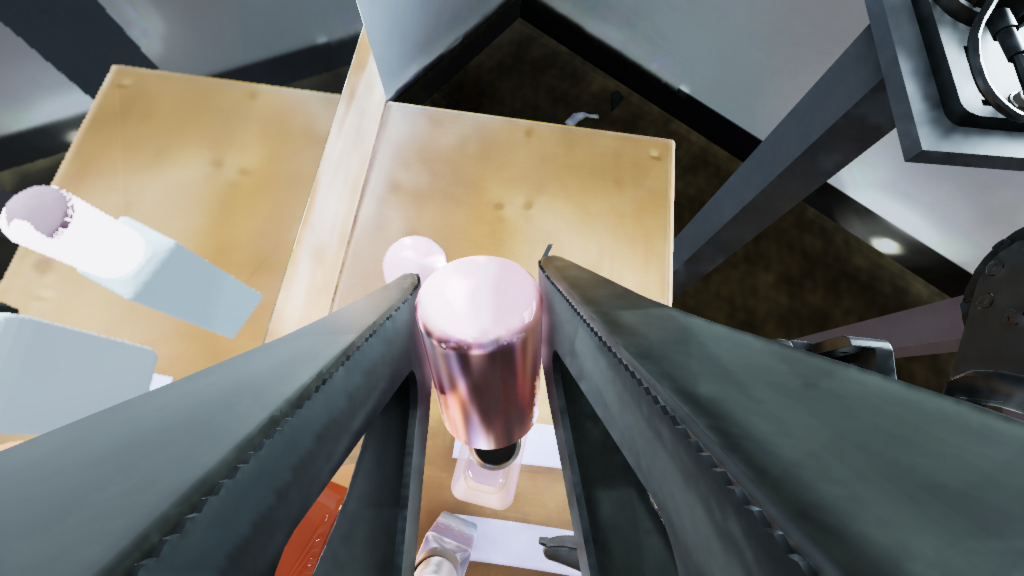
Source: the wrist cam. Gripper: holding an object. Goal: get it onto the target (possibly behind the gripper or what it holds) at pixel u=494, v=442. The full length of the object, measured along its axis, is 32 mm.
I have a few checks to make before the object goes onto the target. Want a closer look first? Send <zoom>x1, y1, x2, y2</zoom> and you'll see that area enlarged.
<zoom>310, 180, 670, 540</zoom>
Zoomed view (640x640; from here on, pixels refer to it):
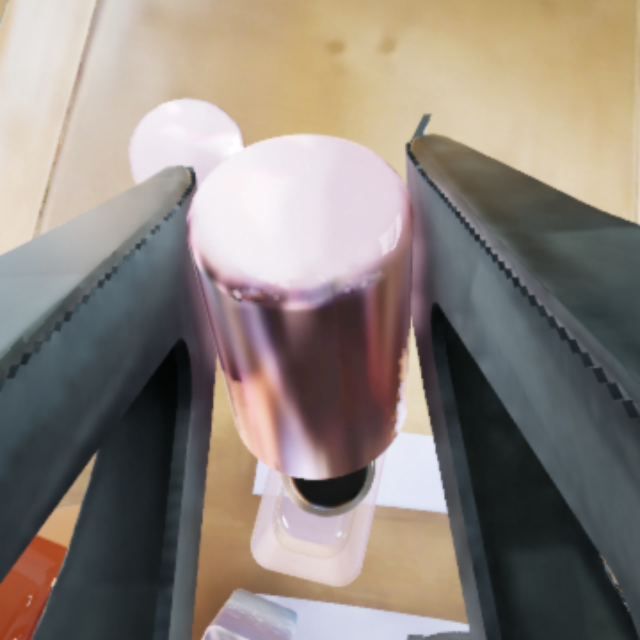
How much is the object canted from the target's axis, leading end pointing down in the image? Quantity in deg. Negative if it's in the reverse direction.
27
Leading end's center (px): (320, 397)
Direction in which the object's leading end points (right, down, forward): [0.03, 0.71, 0.70]
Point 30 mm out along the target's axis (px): (330, 467)
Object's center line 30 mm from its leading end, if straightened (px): (320, 365)
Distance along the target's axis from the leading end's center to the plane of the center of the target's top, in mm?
Can't tell exactly when looking along the axis: about 29 to 42 mm. A side view would help.
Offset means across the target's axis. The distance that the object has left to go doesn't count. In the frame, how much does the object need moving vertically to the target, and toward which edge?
7.2 mm, toward the bottom edge
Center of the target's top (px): (328, 466)
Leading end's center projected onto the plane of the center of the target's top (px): (321, 414)
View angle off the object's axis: 31°
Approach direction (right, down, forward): [-0.04, 0.32, 0.95]
